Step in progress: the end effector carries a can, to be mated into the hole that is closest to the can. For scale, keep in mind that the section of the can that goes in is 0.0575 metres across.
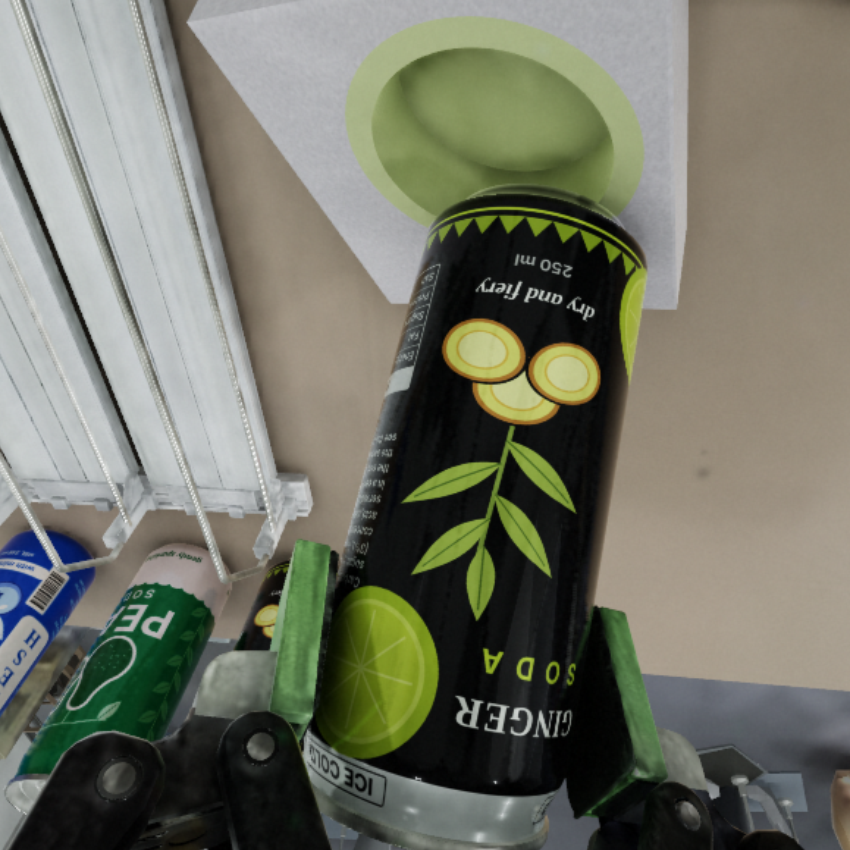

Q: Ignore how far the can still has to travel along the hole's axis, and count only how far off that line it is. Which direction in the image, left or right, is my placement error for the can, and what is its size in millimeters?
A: Right, 16.9 mm
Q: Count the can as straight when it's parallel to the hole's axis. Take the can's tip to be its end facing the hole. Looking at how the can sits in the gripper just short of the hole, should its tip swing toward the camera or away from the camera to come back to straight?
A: Its tip should swing 6° away from the camera.
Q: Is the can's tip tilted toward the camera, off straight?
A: Yes.
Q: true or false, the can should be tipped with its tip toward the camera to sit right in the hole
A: false
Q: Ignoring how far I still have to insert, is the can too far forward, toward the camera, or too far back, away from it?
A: It's too far back.
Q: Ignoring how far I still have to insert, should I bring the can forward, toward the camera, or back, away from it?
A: I should bring it forward.
